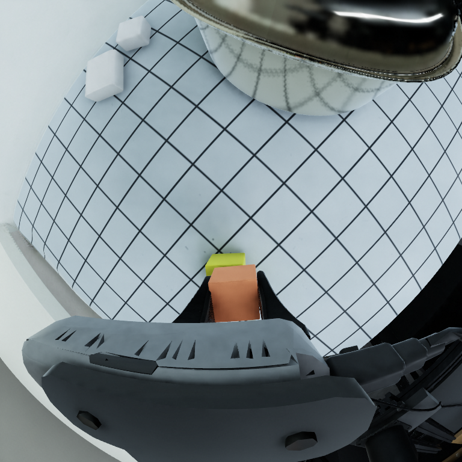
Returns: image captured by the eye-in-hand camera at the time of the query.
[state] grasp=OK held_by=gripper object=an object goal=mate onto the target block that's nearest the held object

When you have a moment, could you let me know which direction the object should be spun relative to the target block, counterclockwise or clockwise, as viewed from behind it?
Clockwise
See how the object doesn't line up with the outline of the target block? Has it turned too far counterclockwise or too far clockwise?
counterclockwise
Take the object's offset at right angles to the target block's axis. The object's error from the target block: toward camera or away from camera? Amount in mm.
Toward camera, 5.3 mm.
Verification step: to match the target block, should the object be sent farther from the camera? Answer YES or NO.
YES
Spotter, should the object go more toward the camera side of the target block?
No
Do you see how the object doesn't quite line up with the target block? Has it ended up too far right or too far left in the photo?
It's ended up too far right.
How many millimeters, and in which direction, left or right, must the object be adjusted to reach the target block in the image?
9.8 mm, left
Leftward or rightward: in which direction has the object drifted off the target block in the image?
Rightward
